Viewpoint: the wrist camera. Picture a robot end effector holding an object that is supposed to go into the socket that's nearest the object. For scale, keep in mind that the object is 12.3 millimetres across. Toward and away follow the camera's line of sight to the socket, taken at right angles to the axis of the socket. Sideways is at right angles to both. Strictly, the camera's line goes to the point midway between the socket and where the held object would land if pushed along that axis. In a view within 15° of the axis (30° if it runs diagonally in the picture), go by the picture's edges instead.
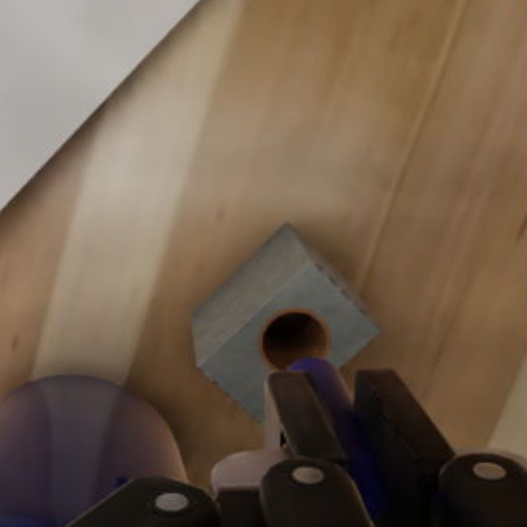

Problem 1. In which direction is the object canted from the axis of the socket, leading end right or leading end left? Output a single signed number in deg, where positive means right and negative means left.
1
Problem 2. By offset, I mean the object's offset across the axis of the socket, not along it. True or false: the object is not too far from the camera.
True
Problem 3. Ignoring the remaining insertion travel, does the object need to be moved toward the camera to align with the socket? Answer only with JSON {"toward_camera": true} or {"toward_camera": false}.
{"toward_camera": false}
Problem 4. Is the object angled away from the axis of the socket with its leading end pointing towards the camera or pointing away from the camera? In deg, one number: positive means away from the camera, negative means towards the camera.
1
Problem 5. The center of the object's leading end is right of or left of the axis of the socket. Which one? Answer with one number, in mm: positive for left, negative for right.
0
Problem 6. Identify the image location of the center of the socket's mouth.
(294, 342)
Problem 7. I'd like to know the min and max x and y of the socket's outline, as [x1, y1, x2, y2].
[262, 312, 326, 371]
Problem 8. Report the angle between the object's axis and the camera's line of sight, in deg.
24
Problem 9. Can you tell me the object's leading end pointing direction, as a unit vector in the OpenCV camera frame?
[0.02, -0.28, 0.96]
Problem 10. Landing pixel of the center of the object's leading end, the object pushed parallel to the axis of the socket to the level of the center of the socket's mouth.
(290, 335)
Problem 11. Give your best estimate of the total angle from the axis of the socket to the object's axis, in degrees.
1
